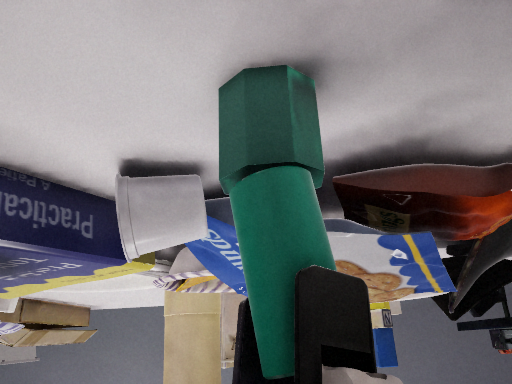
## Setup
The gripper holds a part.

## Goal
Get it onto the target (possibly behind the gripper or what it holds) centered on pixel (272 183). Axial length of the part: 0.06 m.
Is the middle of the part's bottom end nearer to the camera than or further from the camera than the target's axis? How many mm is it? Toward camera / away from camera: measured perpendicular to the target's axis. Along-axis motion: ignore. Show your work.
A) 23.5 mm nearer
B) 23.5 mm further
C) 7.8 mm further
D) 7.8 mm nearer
Leading end at [269, 184], target at [272, 183]
Gap along the axis ≈ 3.3 mm
Pushed straight on, it lands at [269, 175]
Its miss has a component of 8.0 px nearer to the camera
Scale that way ≈ 1.02 px/mm
Offset = 8.0 / 1.02 = 7.8 mm
=> D
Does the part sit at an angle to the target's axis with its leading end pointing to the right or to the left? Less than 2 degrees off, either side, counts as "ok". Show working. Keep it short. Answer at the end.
Leading end at [269, 184]
30 mm back along its center line: [292, 267]
If it were straight, that would be at [275, 269]
The difference has a component of 17.1 px to the right
At about 3.07 px/mm, that's 17.1 / 3.07 = 5.6 mm
Its rear end leans asin(5.6 / 30) = 11° that way, so its leading end points to the left
=> Left
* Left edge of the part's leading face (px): [228, 194]
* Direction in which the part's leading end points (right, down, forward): [-0.23, -0.91, 0.34]
